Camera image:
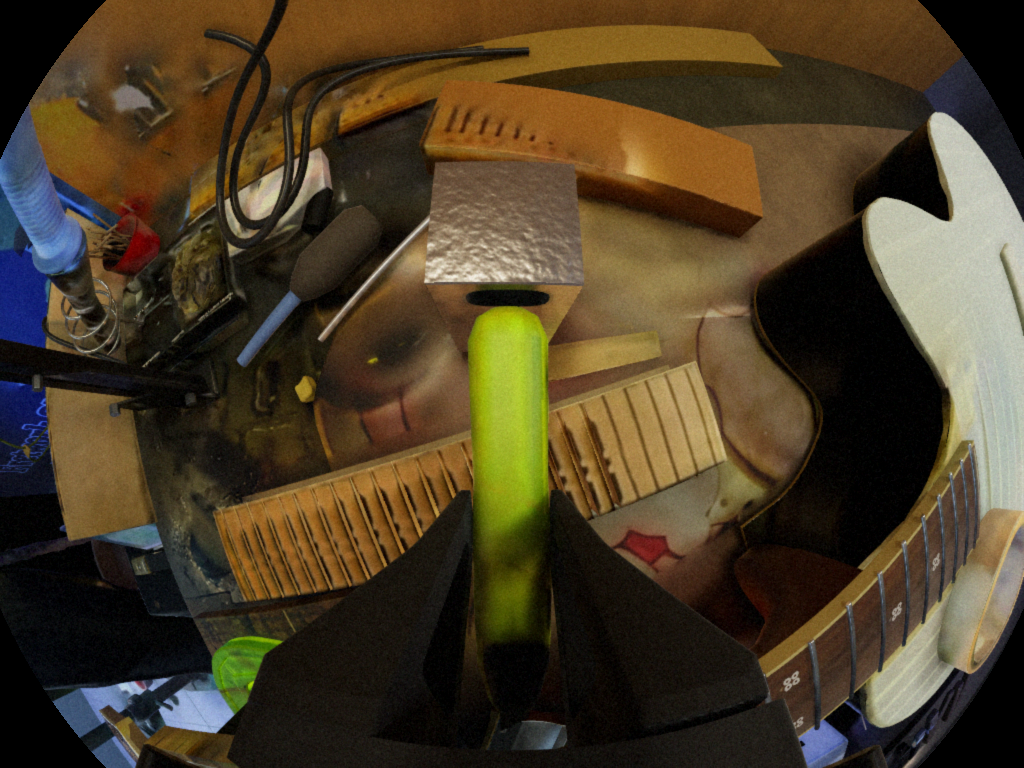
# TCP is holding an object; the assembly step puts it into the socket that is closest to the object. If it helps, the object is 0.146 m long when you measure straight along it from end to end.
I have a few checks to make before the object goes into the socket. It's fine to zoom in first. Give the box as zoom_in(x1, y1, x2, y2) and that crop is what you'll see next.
zoom_in(370, 170, 710, 510)
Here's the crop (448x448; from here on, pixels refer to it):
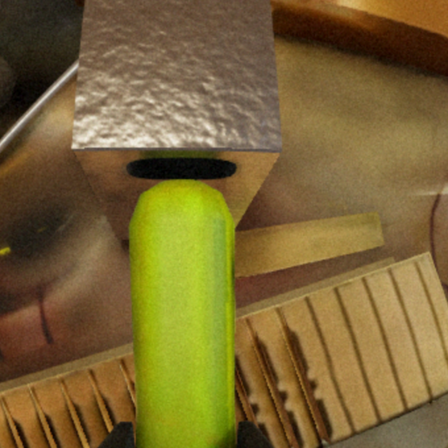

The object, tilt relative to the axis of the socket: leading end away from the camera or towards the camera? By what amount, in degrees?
away, 1.2°

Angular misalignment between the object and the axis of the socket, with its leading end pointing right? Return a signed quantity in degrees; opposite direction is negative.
-0.7

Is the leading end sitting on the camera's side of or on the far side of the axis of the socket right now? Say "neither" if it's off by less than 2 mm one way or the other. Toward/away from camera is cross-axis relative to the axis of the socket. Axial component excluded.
far side

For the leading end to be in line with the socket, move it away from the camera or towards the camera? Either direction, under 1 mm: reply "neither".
towards
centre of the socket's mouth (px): [181, 169]
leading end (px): [181, 185]
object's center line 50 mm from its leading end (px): [184, 404]
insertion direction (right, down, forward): [0.00, -0.99, 0.11]
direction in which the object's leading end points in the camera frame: [-0.02, -0.99, 0.13]
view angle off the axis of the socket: 70.9°
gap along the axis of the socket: 2 mm
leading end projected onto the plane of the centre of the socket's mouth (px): [181, 175]
